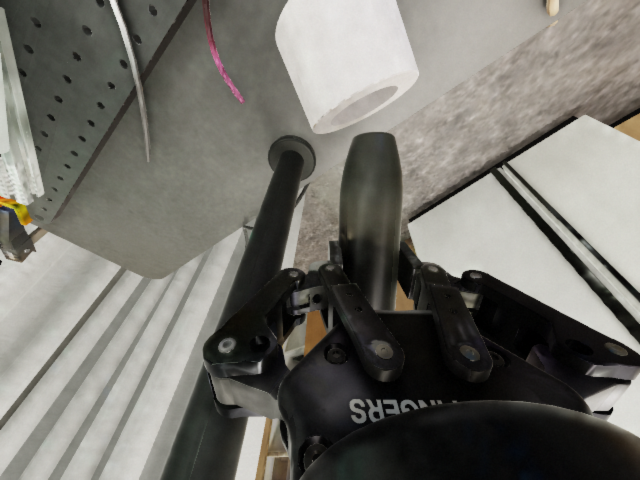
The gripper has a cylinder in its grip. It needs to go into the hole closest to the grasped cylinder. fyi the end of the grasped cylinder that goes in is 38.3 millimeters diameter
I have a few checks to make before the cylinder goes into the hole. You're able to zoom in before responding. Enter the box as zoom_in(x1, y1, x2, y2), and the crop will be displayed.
zoom_in(290, 60, 580, 350)
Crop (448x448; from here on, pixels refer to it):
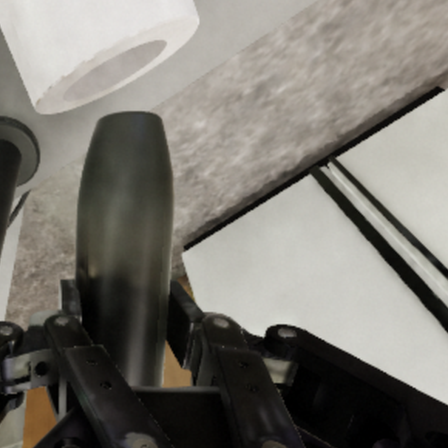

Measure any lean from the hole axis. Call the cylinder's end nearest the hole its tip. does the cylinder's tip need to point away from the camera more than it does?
no

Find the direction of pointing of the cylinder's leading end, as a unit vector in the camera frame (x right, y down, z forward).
[0.01, -0.98, -0.17]

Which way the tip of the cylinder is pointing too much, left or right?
It points too much to the right.

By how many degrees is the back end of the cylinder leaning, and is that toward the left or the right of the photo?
23°, toward the left.

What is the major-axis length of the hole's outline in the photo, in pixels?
118 px

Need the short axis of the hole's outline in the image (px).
25 px

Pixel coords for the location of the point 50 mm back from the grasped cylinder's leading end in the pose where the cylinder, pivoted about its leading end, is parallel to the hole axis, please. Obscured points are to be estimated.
(172, 235)

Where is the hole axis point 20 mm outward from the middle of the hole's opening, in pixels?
(131, 124)

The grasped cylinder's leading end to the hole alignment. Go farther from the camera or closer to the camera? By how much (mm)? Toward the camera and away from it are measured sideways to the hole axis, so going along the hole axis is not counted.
Hard to tell from this view: somewhere between 2 mm closer and 9 mm farther. A closer look or another angle would help.

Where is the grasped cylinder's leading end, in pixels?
(128, 117)

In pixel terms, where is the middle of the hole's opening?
(112, 73)

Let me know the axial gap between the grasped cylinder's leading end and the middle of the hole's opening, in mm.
17 mm

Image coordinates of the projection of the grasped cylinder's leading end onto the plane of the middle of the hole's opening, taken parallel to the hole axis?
(112, 73)

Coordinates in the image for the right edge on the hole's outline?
(166, 44)
